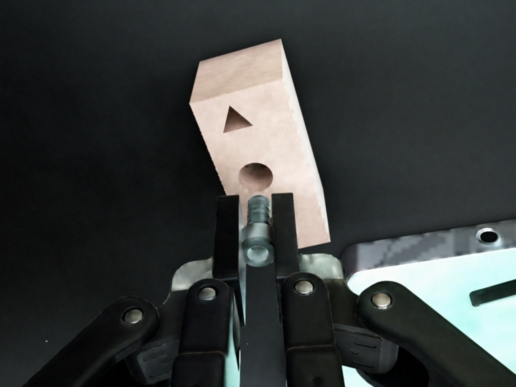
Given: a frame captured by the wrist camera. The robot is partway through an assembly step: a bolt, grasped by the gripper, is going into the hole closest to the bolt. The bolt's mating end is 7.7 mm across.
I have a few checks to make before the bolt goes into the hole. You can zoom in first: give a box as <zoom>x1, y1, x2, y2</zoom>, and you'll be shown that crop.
<zoom>170, 130, 320, 280</zoom>
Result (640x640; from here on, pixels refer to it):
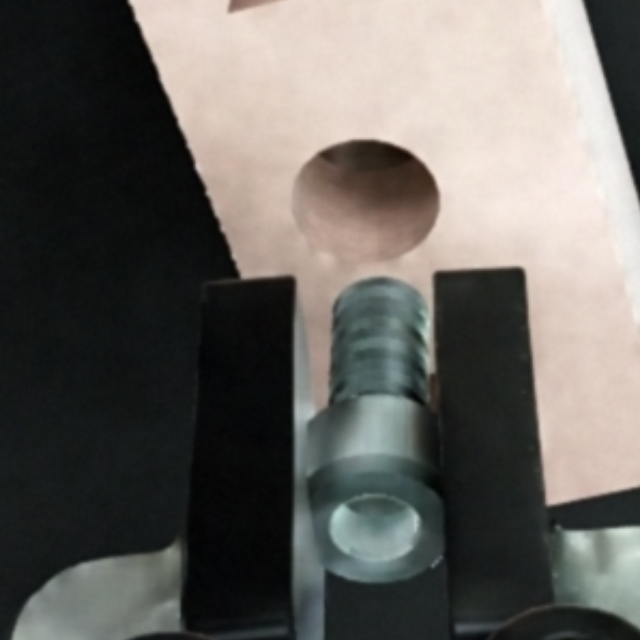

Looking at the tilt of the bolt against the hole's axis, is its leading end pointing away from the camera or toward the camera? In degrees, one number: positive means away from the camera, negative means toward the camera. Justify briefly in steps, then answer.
Leading end at (380, 314)
20 mm back along its center line: (376, 482)
If it were straight, that would be at (377, 476)
The difference has a component of 6.0 px away from the camera
At about 10.35 px/mm, that's 6.0 / 10.35 = 0.6 mm
Its back end leans asin(0.6 / 20) = 2° that way, so its leading end points toward the camera
Answer: -2

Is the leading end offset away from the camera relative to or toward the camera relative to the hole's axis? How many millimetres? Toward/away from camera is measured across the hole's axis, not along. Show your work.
Leading end at (380, 314), hole at (365, 202)
Gap along the axis ≈ 20.0 mm
Pushed straight in, it lands at (383, 177)
Its miss has a component of 24.9 px toward the camera
Scale that way ≈ 9.52 px/mm
Offset = 24.9 / 9.52 = 2.6 mm
Answer: toward, 2.6 mm

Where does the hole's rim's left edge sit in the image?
(290, 200)

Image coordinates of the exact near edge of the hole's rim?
(366, 138)

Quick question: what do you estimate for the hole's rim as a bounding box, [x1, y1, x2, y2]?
[290, 139, 439, 263]

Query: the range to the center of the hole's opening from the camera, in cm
21.0 cm

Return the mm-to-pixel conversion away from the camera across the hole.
9.5

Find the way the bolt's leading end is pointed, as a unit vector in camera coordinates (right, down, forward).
[0.02, -0.61, 0.80]

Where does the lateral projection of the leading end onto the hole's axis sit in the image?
(361, 340)
